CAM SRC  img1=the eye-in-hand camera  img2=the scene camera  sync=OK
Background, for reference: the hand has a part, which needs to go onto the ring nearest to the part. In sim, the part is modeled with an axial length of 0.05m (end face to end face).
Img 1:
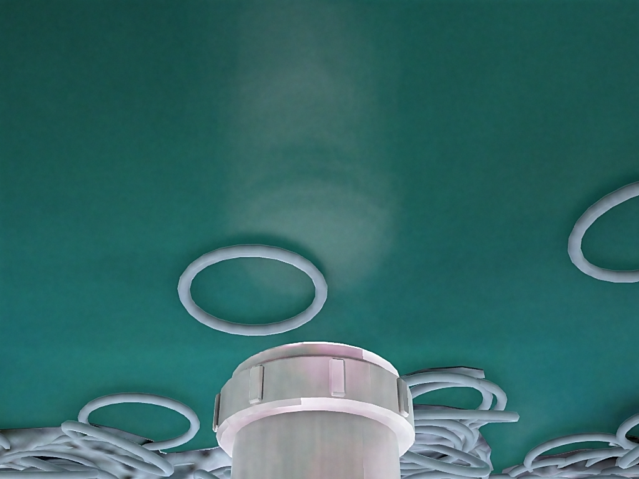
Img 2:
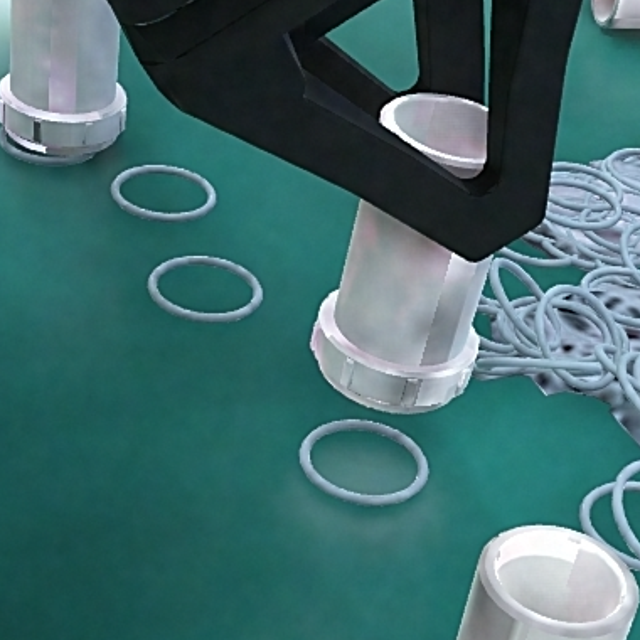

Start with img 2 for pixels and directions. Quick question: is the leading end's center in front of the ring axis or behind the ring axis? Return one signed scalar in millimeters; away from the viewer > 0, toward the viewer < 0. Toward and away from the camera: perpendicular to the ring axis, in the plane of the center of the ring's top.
+11.6

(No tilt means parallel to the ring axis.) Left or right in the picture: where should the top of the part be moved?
Left

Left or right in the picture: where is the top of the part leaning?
Right

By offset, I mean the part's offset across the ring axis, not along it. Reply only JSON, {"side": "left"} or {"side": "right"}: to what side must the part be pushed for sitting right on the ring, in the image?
{"side": "left"}

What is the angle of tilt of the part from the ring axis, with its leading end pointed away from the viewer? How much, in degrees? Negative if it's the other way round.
0

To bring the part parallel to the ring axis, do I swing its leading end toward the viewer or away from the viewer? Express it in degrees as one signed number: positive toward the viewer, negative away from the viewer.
0
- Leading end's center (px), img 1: (315, 380)
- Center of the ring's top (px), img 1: (252, 297)
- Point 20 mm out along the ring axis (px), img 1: (249, 410)
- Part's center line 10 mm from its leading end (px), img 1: (315, 441)
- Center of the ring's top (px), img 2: (364, 458)
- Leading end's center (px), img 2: (387, 371)
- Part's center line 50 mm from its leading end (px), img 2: (453, 129)
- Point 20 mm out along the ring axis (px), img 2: (382, 370)
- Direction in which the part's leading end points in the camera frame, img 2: [-0.19, 0.75, 0.64]
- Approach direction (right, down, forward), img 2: [-0.14, 0.76, 0.63]
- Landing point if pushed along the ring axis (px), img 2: (376, 423)
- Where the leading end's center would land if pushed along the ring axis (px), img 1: (313, 316)
